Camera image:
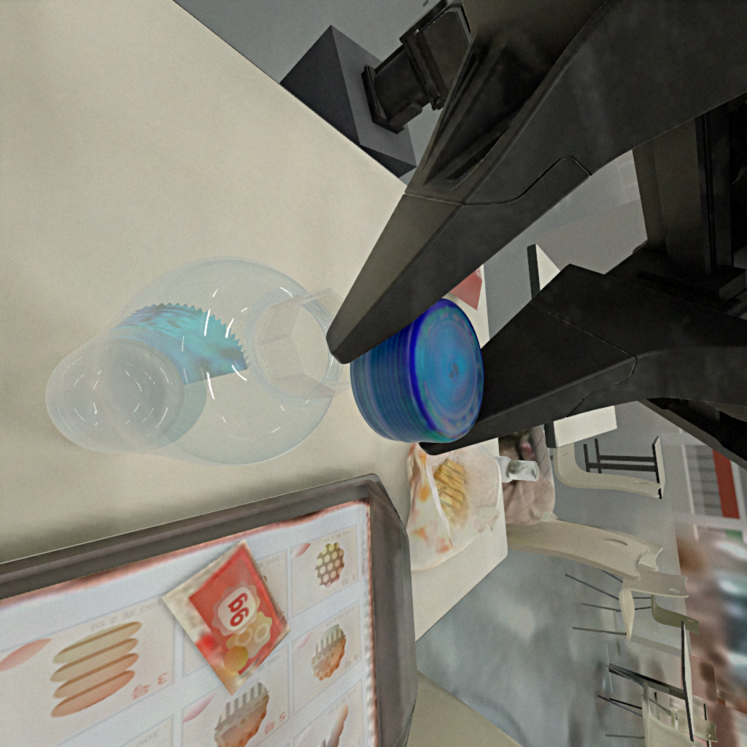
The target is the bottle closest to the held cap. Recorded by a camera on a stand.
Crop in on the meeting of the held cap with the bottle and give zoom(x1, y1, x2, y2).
zoom(240, 240, 530, 530)
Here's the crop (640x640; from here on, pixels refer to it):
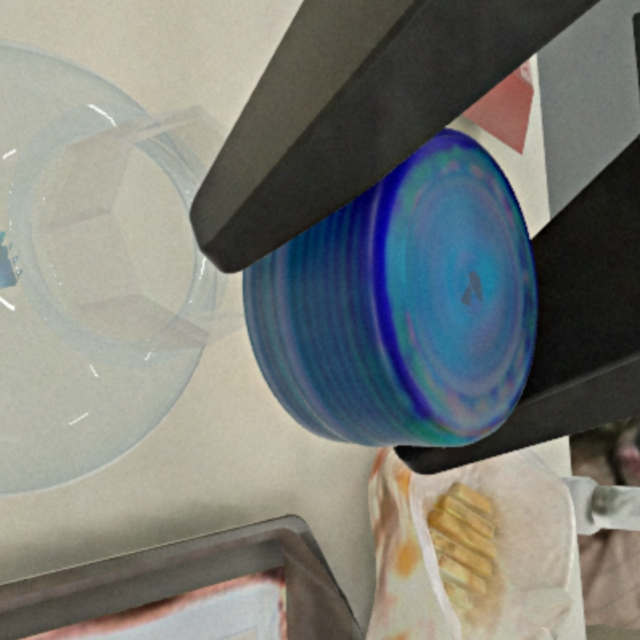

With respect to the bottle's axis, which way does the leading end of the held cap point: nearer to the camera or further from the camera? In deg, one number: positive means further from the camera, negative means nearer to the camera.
3

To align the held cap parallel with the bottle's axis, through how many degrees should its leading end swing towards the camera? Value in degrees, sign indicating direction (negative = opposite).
3

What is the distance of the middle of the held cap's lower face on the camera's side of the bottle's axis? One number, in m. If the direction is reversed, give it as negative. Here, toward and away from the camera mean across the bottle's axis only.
-0.008

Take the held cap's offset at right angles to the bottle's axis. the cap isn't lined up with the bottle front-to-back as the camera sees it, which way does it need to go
forward, toward the camera

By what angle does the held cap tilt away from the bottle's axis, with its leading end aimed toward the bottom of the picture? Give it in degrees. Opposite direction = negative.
-2

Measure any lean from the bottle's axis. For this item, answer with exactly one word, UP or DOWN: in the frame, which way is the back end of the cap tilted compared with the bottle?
DOWN

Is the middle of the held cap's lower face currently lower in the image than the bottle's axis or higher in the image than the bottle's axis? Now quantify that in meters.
lower, 0.011 m

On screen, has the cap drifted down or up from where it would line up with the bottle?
Down

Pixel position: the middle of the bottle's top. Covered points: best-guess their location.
[204, 223]

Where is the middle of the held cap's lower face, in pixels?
[346, 295]

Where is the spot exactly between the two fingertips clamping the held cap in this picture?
[317, 361]

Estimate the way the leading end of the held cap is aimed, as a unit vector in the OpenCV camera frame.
[-0.72, 0.08, 0.69]

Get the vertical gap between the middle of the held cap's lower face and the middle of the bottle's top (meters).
0.012 m

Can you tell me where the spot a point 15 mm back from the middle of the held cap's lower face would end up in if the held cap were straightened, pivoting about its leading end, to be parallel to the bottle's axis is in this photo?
[468, 277]

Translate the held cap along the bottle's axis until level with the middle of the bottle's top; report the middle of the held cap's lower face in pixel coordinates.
[269, 306]
